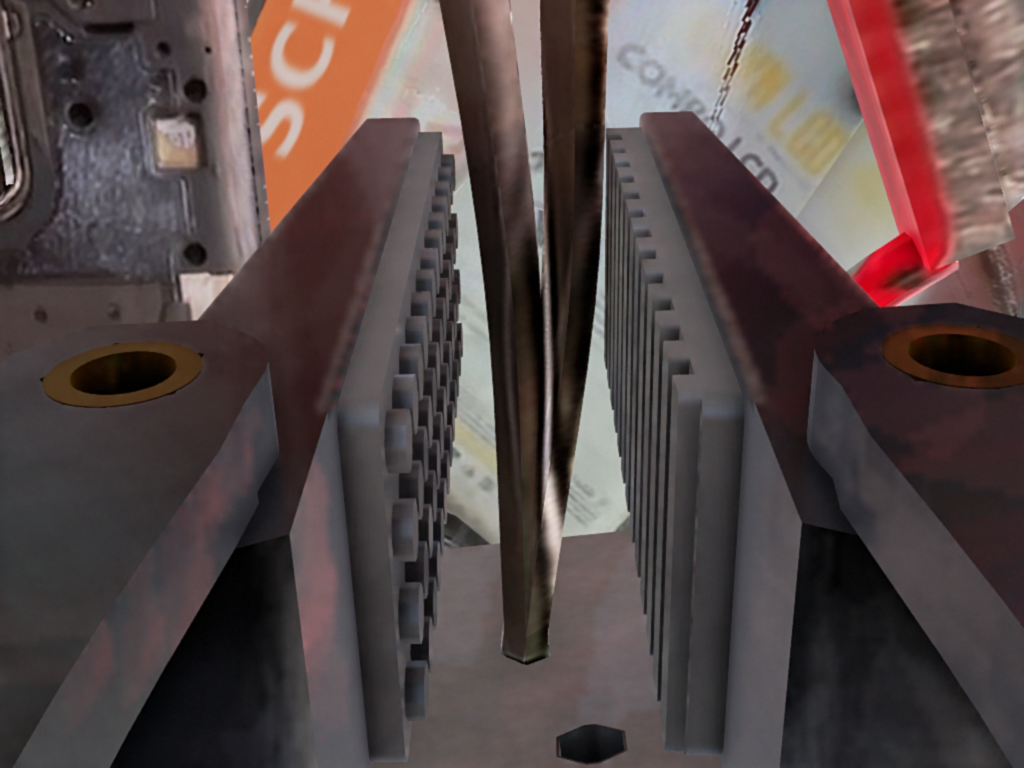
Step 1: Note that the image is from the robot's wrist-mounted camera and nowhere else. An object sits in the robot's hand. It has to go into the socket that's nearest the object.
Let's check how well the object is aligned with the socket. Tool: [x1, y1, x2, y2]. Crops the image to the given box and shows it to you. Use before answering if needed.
[240, 188, 820, 768]
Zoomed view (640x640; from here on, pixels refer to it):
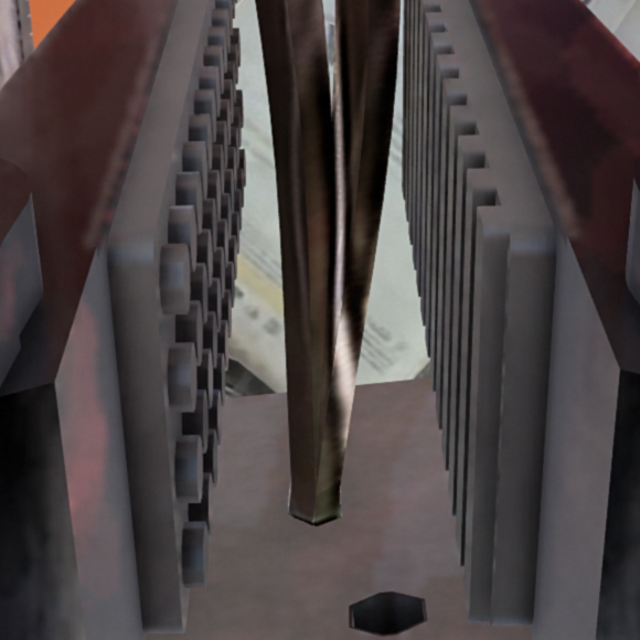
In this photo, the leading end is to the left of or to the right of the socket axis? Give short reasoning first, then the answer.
Leading end at (314, 509), socket at (387, 613)
Gap along the axis ≈ 11.8 mm
Pushed straight in, it lands at (328, 616)
Its miss has a component of 58.8 px to the left
Scale that way ≈ 10.3 px/mm
Offset = 58.8 / 10.3 = 5.7 mm
Answer: Left
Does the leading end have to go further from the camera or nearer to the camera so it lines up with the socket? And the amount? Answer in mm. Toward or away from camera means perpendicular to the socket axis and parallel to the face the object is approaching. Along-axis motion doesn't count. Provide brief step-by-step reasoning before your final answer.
Leading end at (314, 509), socket at (387, 613)
Gap along the axis ≈ 11.8 mm
Pushed straight in, it lands at (328, 616)
Its miss has a component of 4.2 px further from the camera
Scale that way ≈ 6.03 px/mm
Offset = 4.2 / 6.03 = 0.7 mm
Answer: Nearer, 0.7 mm
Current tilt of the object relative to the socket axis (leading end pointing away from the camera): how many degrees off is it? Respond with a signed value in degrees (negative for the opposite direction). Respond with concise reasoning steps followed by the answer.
If it were straight, the object would be seen about 60° from end-on
It's seen about 51° from end-on
Its rear end leans 60 - 51 = 9° nearer to the camera, so its leading end points further from the camera
Answer: +9
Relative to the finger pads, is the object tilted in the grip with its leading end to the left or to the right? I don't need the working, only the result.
Left
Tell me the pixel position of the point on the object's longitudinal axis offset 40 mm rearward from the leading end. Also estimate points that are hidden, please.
(322, 119)
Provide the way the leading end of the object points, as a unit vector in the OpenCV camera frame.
[-0.01, 0.89, 0.45]
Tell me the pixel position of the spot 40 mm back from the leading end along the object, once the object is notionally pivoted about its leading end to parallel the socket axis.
(262, 98)
